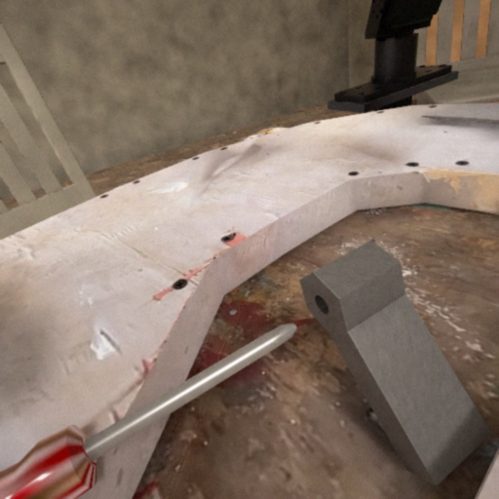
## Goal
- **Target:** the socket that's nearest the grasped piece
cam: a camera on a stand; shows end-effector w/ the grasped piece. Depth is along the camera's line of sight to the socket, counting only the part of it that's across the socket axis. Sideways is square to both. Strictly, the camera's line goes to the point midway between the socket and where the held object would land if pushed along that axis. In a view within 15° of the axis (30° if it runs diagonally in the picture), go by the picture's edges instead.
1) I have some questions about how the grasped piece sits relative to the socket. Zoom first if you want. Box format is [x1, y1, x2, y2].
[210, 270, 350, 410]
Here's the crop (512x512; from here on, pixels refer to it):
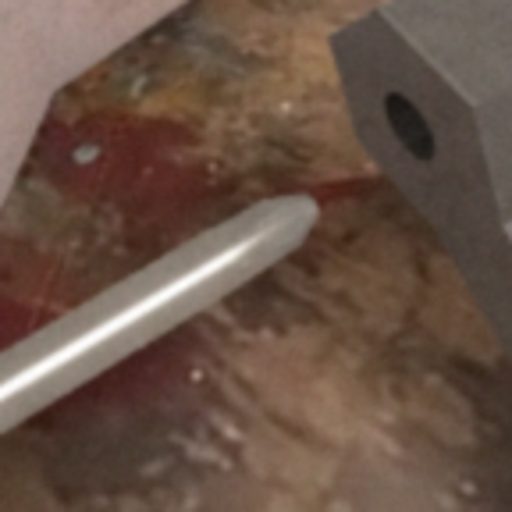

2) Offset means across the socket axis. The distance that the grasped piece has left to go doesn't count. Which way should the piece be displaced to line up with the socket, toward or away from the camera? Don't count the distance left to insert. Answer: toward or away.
toward

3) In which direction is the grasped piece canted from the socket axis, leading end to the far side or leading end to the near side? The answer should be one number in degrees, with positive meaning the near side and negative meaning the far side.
+1

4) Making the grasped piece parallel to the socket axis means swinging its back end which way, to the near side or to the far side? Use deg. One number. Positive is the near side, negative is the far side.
+1

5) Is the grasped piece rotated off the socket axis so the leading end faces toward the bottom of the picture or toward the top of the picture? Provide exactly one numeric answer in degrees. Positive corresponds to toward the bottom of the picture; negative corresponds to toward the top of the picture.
0
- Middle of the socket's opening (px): [409, 126]
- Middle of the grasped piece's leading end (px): [313, 203]
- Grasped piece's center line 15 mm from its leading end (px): [182, 282]
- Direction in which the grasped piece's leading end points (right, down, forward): [0.85, -0.42, 0.31]
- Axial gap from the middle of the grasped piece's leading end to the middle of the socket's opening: 0.0119 m
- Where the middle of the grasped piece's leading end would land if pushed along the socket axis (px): [410, 145]
